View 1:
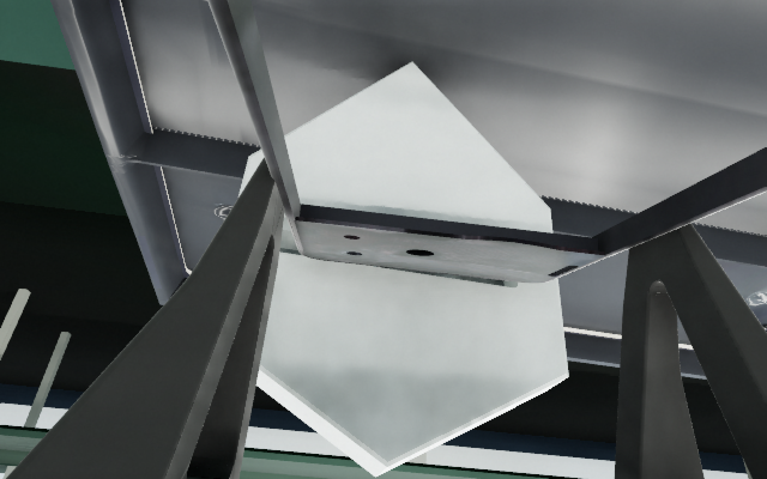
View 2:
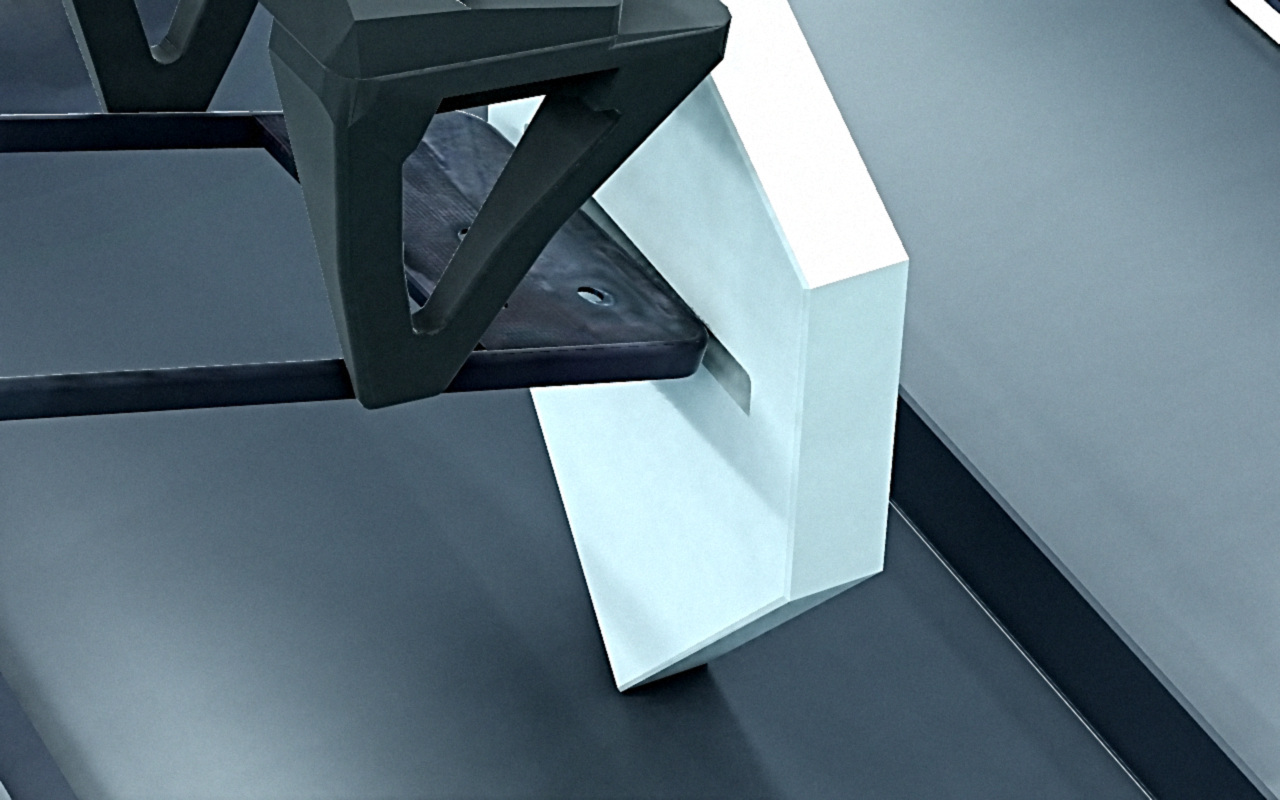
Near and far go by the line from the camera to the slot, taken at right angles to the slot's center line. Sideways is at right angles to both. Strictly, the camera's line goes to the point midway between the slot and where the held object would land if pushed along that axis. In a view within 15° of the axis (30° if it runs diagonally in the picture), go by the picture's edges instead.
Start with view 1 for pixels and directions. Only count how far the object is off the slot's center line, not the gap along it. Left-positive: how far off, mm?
-7.2 mm
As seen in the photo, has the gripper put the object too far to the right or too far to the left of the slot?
It has put it too far to the right.
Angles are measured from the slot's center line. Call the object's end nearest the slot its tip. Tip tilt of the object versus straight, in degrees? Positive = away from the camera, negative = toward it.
+19°
